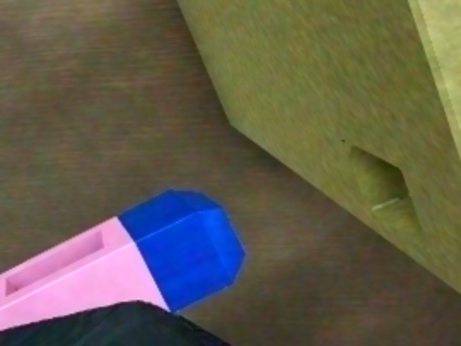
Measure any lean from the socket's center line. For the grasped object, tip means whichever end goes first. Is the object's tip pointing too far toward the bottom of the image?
No
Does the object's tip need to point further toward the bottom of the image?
Yes
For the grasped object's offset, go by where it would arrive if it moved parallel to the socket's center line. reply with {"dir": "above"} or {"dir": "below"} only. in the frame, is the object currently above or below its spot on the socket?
{"dir": "above"}
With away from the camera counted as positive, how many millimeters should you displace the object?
5 mm
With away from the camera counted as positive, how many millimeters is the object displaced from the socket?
-5 mm
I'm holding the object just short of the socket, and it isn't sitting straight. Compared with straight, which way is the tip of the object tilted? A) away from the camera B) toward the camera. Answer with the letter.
A
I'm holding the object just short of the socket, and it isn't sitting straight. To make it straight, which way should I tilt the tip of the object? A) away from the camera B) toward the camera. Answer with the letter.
B
